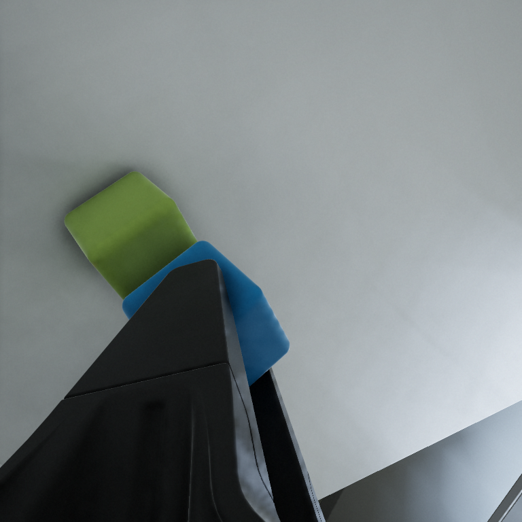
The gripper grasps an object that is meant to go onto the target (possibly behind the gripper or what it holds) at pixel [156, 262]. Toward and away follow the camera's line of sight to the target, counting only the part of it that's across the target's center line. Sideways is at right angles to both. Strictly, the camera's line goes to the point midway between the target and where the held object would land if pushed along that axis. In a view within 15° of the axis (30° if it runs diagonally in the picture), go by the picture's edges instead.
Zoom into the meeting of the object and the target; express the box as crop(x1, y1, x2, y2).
crop(60, 180, 270, 390)
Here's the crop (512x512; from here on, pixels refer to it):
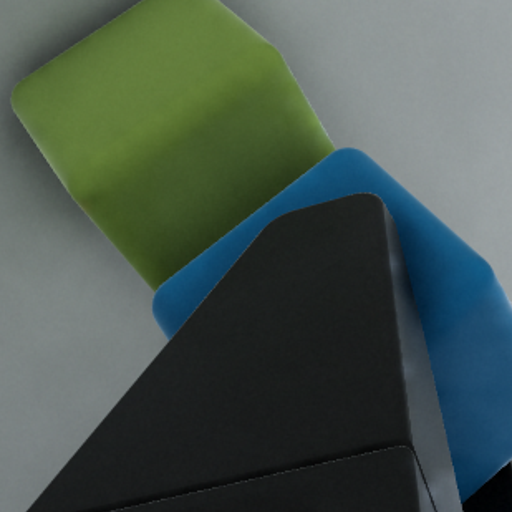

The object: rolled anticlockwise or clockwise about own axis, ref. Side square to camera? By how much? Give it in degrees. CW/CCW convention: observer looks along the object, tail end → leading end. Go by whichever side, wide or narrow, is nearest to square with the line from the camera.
2.1° clockwise

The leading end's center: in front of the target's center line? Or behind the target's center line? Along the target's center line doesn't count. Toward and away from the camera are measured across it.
behind

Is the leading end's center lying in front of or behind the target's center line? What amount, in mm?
5.4 mm behind

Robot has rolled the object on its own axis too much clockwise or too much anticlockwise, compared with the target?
anticlockwise

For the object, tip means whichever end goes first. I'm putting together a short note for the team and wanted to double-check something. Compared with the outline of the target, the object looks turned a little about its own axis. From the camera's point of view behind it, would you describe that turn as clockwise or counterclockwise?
Counterclockwise
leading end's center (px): [300, 284]
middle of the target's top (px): [236, 200]
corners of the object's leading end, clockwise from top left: [136, 291], [343, 131], [434, 278], [262, 421]
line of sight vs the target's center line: 37.8°
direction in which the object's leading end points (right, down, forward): [-0.57, -0.47, 0.67]

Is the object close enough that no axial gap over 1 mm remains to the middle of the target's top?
no
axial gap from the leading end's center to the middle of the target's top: 11.2 mm
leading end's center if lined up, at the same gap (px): [281, 250]
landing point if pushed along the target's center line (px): [256, 233]
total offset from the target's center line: 5.5 mm
